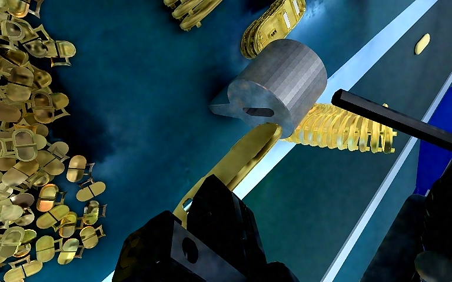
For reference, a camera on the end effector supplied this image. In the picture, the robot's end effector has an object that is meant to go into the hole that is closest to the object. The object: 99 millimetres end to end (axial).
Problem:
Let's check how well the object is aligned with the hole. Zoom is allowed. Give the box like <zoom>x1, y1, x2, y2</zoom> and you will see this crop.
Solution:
<zoom>150, 60, 360, 270</zoom>
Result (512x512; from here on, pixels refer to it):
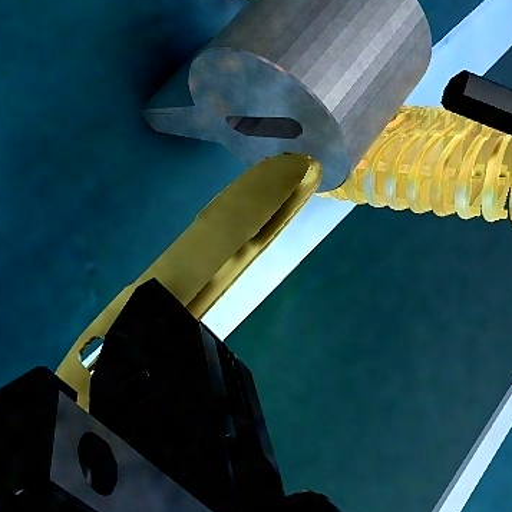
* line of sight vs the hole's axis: 60.8 degrees
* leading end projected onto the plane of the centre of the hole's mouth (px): [308, 150]
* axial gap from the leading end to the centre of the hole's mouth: 0.0028 m
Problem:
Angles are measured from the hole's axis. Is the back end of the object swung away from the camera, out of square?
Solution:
Yes
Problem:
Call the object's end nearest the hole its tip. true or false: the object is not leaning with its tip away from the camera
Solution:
true
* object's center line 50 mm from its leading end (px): [191, 274]
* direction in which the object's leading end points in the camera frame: [0.68, -0.68, 0.27]
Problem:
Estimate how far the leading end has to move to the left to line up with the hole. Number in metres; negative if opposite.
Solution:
0.0154
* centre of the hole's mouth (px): [262, 127]
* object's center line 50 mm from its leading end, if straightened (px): [203, 282]
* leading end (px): [303, 156]
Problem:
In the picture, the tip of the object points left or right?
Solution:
right
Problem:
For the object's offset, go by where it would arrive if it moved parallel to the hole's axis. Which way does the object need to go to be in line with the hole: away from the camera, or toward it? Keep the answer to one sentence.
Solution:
It needs to go away from the camera.
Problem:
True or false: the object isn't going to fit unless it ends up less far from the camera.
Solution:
False
